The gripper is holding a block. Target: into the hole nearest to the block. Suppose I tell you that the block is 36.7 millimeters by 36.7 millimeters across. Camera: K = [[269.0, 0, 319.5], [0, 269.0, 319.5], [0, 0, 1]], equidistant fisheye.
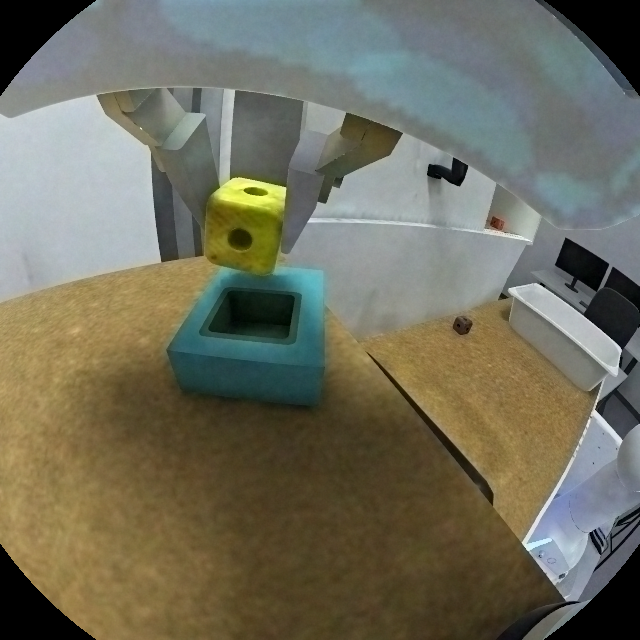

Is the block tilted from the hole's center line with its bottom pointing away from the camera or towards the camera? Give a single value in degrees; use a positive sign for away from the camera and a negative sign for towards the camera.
11
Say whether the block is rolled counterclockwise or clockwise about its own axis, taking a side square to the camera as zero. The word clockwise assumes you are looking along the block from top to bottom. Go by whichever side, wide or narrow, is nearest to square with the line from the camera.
Clockwise
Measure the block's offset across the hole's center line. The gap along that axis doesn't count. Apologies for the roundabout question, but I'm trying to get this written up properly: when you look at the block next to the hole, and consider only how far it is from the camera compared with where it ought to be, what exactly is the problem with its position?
It's too far from the camera
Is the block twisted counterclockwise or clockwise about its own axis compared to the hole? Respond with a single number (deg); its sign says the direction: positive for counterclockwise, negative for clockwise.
-1
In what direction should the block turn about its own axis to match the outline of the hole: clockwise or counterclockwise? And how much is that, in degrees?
Counterclockwise, 1 degree
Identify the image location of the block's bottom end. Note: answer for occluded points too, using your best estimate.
(246, 253)
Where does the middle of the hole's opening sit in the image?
(254, 311)
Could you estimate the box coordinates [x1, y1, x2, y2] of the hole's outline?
[206, 290, 295, 339]
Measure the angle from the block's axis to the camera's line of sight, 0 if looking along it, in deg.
57 degrees
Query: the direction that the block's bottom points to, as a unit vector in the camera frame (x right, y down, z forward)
[-0.27, 0.68, 0.68]
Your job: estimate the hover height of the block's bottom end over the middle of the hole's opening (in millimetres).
21.7 mm
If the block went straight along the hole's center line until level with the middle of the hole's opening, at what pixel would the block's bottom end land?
(247, 288)
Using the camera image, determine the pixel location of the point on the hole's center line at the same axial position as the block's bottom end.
(253, 273)
